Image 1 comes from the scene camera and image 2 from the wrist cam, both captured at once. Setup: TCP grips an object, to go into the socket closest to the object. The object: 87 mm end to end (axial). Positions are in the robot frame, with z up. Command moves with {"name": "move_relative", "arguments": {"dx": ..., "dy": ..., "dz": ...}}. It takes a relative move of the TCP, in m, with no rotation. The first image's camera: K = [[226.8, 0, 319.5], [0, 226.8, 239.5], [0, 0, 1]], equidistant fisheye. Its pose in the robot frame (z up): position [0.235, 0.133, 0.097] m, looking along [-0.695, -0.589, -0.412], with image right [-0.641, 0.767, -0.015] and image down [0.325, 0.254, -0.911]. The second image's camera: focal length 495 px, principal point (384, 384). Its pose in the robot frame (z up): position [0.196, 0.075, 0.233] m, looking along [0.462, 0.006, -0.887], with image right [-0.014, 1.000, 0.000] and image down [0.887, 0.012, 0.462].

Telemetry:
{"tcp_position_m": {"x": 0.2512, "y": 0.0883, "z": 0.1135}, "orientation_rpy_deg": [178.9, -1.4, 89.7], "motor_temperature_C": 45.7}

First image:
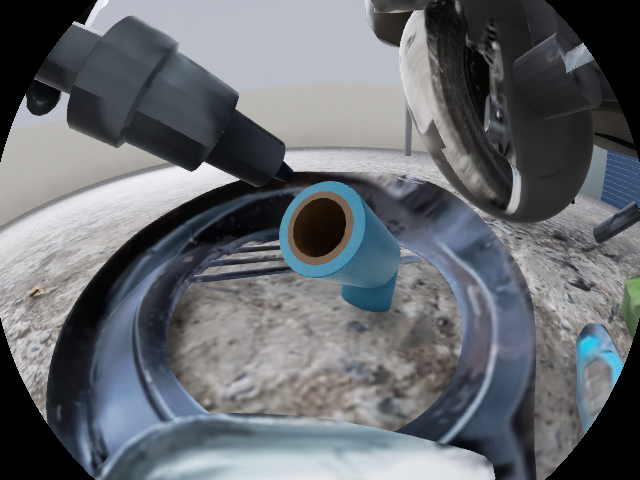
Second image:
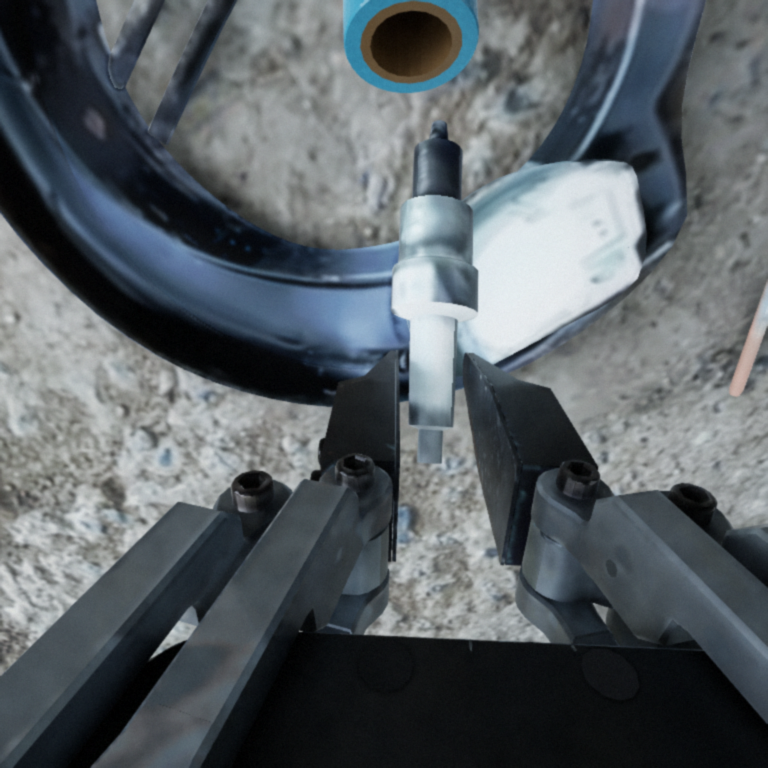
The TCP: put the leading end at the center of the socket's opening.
{"name": "move_relative", "arguments": {"dx": -0.0193, "dy": -0.0070, "dz": -0.0216}}

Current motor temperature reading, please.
45.7 C
